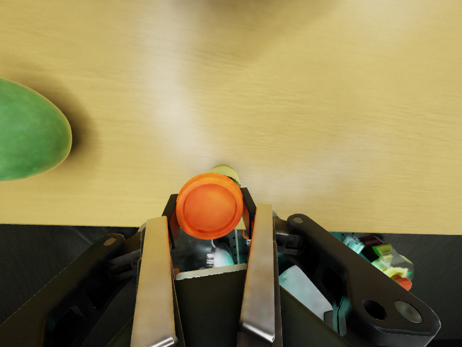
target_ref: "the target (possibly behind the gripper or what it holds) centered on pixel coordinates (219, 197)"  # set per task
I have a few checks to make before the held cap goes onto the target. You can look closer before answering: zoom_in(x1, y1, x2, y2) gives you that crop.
zoom_in(150, 130, 280, 260)
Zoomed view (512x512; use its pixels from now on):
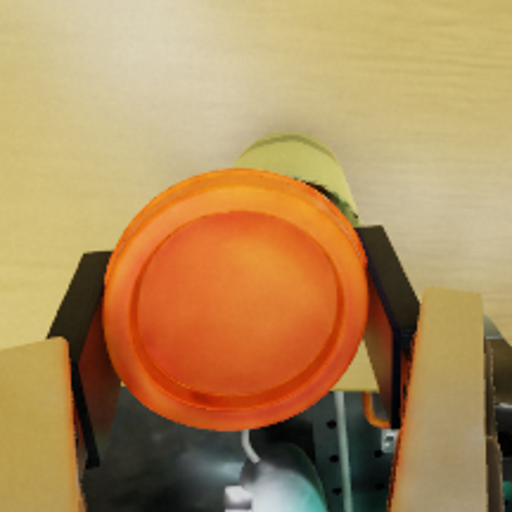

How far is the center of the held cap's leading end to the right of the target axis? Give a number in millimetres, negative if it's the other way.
-7.8

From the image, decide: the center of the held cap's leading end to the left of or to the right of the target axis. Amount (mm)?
7.8 mm left

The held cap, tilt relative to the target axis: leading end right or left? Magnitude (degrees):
1 degree left

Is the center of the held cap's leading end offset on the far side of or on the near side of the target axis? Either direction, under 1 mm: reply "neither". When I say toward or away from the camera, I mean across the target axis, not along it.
near side

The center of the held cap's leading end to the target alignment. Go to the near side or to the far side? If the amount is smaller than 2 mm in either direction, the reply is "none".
far side

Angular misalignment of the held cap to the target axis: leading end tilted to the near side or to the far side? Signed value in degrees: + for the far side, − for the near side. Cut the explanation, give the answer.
6

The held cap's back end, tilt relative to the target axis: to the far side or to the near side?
near side
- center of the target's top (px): (275, 263)
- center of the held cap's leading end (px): (237, 296)
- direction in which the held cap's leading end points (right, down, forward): [-0.10, -0.26, 0.96]
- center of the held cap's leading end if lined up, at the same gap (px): (276, 323)
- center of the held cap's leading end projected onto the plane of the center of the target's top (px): (242, 239)
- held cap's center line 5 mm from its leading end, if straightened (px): (236, 311)
